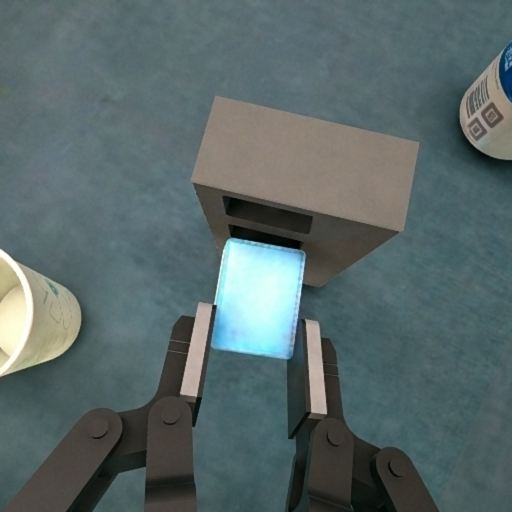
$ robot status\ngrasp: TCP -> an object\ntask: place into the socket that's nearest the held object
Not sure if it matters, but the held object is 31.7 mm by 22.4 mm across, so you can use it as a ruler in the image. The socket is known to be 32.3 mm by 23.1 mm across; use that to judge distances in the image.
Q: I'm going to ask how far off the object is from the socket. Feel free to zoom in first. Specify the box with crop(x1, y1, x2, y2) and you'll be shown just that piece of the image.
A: crop(180, 190, 390, 400)
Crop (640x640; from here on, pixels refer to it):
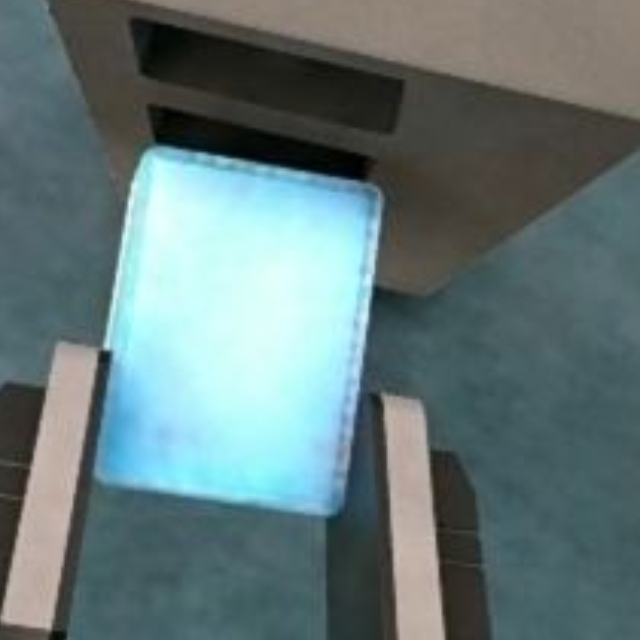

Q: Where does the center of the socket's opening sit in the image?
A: [259, 150]

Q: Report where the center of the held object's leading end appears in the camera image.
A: [253, 178]

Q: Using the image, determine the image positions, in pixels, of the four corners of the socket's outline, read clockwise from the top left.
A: [145, 102], [379, 158], [359, 192], [154, 142]

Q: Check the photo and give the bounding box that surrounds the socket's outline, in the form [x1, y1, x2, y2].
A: [145, 102, 379, 192]

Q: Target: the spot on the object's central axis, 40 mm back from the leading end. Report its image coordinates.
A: [209, 476]

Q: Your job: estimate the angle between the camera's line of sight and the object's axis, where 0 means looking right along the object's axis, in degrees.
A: 78 degrees

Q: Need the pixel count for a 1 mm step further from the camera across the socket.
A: 1.6

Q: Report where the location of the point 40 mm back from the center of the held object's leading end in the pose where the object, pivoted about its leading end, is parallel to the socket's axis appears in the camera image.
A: [181, 470]

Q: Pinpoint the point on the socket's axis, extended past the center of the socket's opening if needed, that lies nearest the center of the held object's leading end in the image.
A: [249, 190]

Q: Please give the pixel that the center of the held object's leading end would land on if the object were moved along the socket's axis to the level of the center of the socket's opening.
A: [264, 136]

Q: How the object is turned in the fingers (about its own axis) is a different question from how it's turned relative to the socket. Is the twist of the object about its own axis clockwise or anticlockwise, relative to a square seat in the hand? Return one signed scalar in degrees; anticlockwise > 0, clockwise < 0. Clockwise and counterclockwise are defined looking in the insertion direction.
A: -1

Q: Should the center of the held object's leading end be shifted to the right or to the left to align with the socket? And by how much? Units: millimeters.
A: Left, 0.2 mm

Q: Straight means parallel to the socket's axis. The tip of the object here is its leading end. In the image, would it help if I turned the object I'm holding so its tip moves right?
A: Yes

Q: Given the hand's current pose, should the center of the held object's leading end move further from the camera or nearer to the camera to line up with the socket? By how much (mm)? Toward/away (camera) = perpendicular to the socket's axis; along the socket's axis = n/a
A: Further, 8.4 mm

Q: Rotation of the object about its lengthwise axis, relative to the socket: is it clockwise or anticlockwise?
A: Clockwise

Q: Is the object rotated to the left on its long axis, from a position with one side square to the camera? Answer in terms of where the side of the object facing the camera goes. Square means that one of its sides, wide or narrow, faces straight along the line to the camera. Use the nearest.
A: No
